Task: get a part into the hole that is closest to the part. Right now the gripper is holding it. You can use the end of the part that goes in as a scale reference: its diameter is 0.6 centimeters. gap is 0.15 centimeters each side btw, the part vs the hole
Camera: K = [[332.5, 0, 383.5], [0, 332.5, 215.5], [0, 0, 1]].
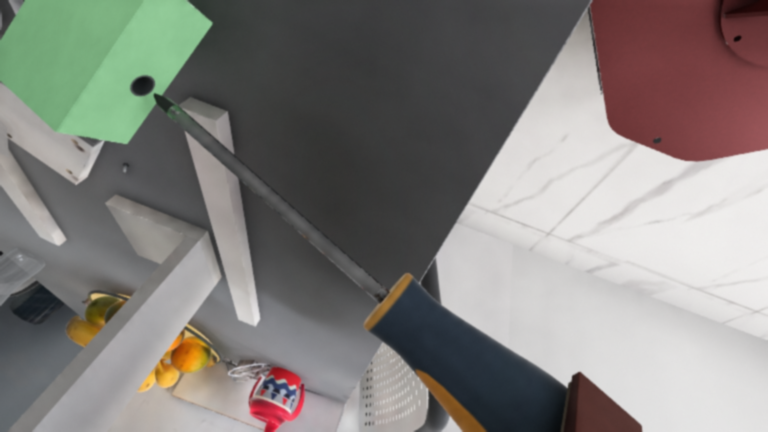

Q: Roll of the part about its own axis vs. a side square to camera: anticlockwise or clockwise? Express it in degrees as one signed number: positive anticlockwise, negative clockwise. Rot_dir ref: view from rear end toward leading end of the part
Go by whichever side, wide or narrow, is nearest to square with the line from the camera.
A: 18
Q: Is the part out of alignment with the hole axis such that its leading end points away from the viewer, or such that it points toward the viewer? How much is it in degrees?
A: away, 4 degrees
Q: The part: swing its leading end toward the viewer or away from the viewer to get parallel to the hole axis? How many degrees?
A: toward, 4 degrees
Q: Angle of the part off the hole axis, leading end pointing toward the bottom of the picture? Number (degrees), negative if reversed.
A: 0
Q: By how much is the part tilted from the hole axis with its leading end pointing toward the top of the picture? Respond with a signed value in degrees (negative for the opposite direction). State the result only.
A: 0
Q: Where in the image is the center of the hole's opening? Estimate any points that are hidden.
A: (142, 86)
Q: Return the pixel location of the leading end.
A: (155, 94)
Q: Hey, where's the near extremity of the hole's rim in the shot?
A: (136, 79)
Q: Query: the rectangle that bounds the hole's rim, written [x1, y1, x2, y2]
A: [132, 76, 153, 94]
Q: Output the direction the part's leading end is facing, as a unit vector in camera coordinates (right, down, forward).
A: [-0.76, -0.64, 0.11]
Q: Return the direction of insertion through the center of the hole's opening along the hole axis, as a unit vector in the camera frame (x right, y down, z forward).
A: [-0.75, -0.66, 0.05]
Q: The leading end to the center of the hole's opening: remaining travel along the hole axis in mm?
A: 6.3 mm
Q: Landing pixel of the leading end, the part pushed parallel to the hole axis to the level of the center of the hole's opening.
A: (144, 84)
